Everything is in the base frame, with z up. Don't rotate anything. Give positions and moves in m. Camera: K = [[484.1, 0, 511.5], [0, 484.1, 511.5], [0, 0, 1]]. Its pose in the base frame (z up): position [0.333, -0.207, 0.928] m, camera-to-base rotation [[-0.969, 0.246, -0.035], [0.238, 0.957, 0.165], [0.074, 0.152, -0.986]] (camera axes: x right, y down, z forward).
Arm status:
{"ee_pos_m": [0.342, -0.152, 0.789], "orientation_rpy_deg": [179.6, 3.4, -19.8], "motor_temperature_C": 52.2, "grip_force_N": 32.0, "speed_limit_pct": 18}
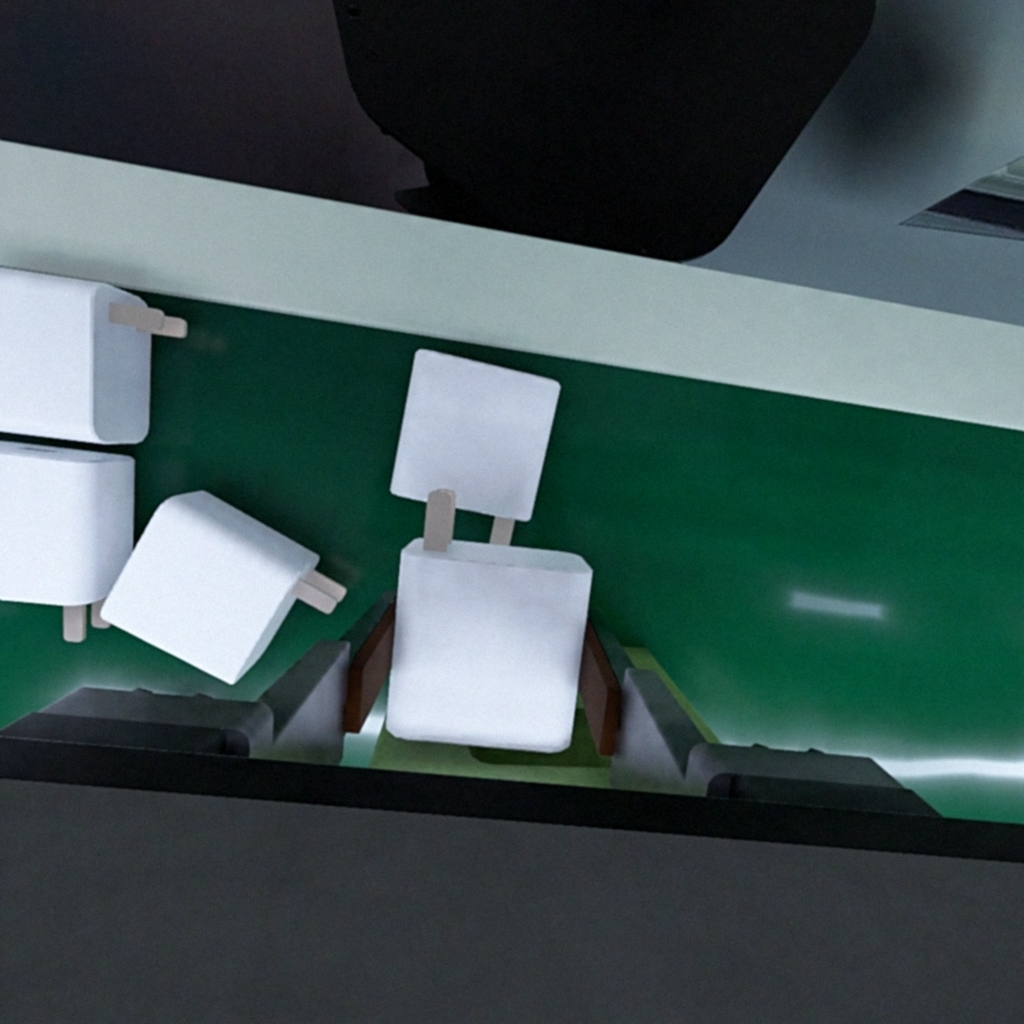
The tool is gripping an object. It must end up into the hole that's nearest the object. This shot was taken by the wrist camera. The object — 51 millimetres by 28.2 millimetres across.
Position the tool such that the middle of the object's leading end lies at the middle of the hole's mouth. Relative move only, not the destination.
[-0.021, 0.010, 0.001]
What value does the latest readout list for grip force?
32.0 N
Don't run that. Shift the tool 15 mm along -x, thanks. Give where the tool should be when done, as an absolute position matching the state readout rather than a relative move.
[0.327, -0.152, 0.789]
